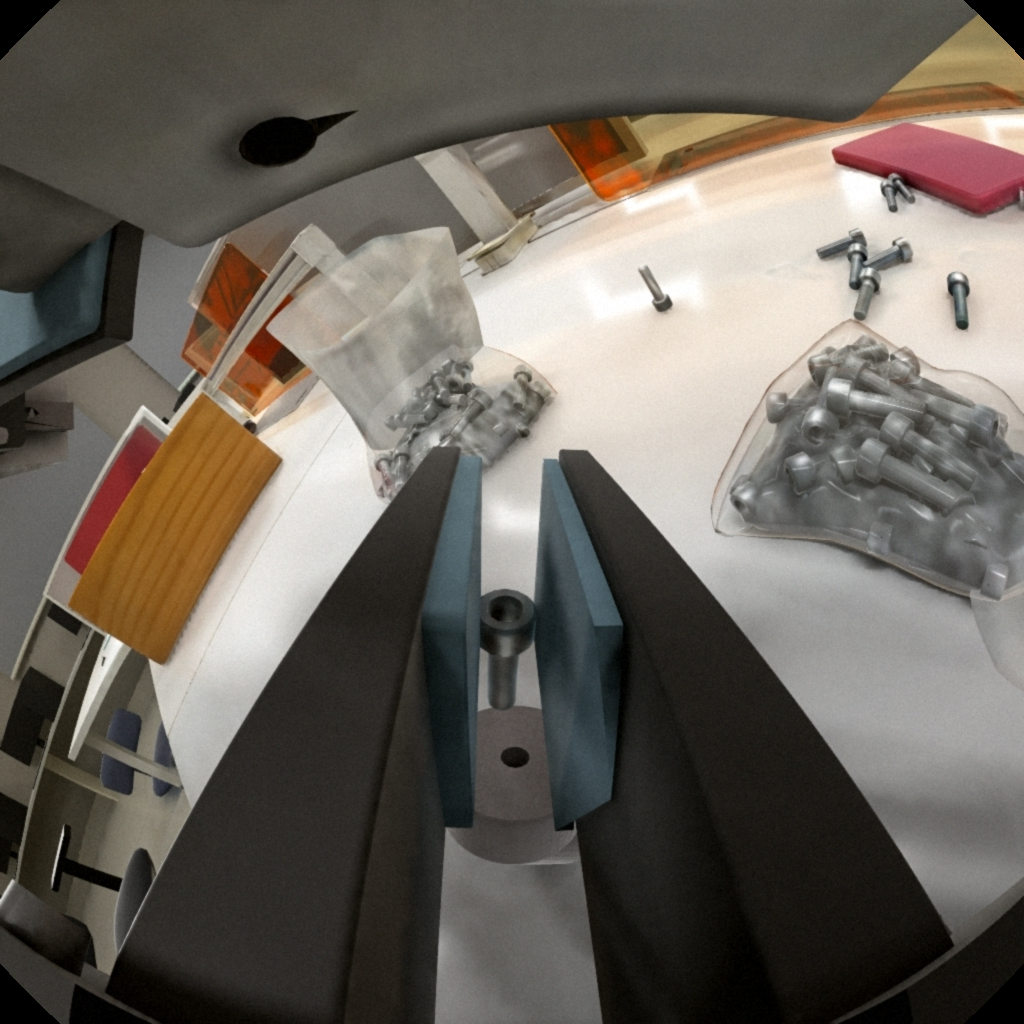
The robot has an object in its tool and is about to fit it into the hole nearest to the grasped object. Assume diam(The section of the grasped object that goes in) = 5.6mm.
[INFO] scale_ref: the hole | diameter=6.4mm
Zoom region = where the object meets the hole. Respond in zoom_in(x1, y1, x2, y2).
zoom_in(350, 450, 700, 800)
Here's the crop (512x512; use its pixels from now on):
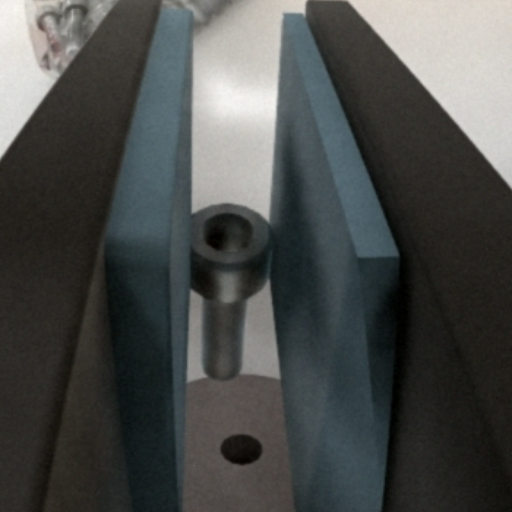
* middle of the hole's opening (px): (241, 449)
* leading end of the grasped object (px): (221, 365)
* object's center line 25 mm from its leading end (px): (227, 238)
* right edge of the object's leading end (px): (243, 366)
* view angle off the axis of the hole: 40°
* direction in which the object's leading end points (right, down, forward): [-0.04, 0.82, 0.58]
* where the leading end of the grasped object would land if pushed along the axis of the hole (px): (219, 461)
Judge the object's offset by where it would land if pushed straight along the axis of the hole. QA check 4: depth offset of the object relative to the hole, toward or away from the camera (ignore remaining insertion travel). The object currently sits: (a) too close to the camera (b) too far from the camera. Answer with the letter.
a
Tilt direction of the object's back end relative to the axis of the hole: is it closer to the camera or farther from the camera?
closer
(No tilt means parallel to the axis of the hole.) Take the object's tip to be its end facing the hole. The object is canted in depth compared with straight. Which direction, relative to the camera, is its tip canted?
Away from the camera
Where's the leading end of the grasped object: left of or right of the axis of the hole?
left
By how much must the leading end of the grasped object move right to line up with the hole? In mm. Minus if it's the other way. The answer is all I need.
3.2
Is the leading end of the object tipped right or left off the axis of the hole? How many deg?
left, 1°
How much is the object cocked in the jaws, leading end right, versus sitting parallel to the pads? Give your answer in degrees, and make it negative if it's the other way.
0
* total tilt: 15°
